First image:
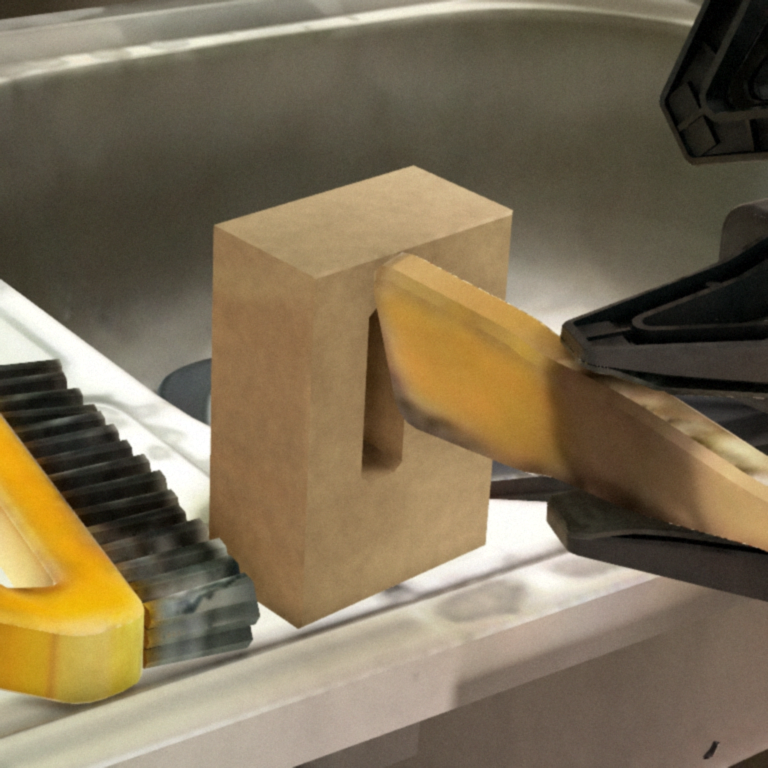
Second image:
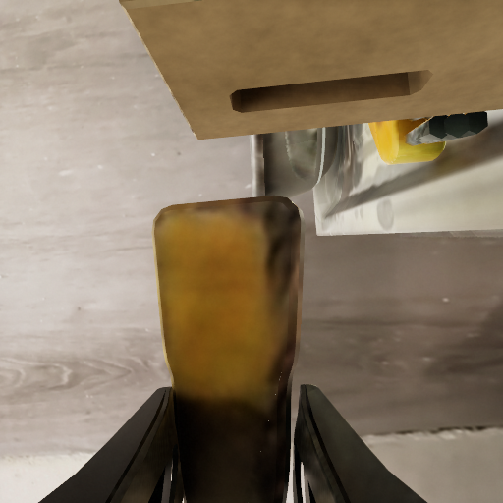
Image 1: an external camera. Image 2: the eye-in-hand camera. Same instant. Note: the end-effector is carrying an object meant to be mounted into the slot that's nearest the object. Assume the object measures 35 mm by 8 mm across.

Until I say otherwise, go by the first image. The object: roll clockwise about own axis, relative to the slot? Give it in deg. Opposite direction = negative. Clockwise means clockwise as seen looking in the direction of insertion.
-14

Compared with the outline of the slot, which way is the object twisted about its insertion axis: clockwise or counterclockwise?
It's twisted counterclockwise.

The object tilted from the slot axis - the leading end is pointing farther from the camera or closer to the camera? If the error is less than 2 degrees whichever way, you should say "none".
none

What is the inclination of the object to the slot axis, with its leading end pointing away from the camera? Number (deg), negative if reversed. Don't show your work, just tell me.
1

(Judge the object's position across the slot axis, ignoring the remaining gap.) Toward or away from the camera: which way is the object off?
Toward the camera

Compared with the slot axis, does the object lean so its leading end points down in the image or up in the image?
down

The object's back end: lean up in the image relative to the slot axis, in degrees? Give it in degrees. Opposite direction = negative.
2

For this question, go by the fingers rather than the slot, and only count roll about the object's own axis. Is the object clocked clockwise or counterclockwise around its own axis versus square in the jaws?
counterclockwise

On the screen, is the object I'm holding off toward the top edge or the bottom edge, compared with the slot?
top
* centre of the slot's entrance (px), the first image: [385, 391]
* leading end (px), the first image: [394, 333]
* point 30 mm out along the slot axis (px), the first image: [496, 452]
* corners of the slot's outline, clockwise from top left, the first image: [369, 309], [411, 295], [401, 469], [360, 485]
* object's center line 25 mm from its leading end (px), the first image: [493, 380]
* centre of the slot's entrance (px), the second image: [327, 92]
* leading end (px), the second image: [224, 201]
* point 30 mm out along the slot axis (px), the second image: [343, 247]
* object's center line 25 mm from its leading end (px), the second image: [229, 313]
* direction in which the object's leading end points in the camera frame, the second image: [-0.04, -1.00, 0.07]
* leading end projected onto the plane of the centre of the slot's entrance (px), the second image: [219, 130]
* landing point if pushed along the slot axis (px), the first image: [333, 301]

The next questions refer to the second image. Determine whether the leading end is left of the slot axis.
yes
